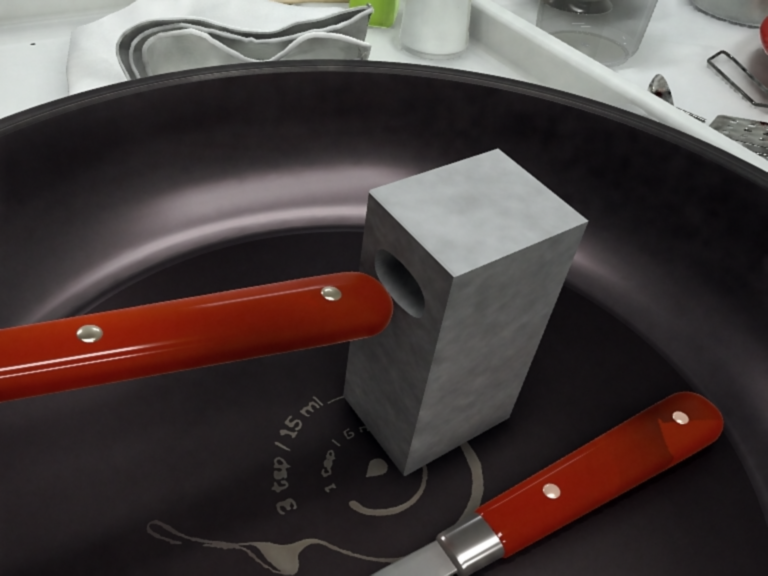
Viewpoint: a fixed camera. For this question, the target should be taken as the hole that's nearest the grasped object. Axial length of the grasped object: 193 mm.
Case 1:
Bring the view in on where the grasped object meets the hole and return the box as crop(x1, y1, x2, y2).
crop(70, 90, 450, 470)
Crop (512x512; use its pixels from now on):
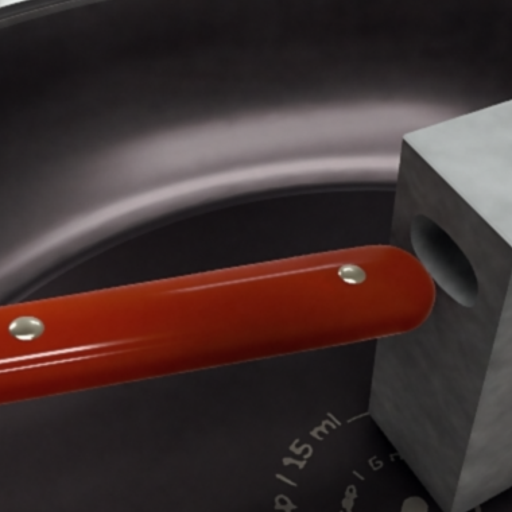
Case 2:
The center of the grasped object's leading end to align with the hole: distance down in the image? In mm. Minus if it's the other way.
-2.3
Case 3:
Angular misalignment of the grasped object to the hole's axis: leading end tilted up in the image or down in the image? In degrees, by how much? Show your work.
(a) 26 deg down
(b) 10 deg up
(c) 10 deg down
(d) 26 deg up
Leading end at [428, 280]
50 mm back along its center line: [143, 335]
If it were straight, that would be at [158, 392]
The difference has a component of 57.7 px up in the image
At about 6.64 px/mm, that's 57.7 / 6.64 = 8.7 mm
Its tail end leans asin(8.7 / 50) = 10° that way, so its leading end points down in the image
=> c
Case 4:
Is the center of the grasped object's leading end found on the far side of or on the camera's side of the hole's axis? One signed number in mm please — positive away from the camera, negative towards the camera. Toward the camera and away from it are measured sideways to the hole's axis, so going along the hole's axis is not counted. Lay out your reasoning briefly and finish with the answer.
Leading end at [428, 280], hole at [443, 259]
Gap along the axis ≈ 2.6 mm
Pushed straight in, it lands at [440, 275]
Its miss has a component of 8.5 px away from the camera
Scale that way ≈ 2.78 px/mm
Offset = 8.5 / 2.78 = 3.1 mm
=> 3.1
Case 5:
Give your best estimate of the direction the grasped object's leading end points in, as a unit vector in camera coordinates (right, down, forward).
[0.86, -0.16, 0.49]
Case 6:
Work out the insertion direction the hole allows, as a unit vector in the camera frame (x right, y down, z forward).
[0.82, -0.33, 0.47]
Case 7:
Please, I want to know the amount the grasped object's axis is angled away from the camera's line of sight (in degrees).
61
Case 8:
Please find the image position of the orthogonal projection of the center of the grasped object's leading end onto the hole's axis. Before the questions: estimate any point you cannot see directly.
[430, 265]
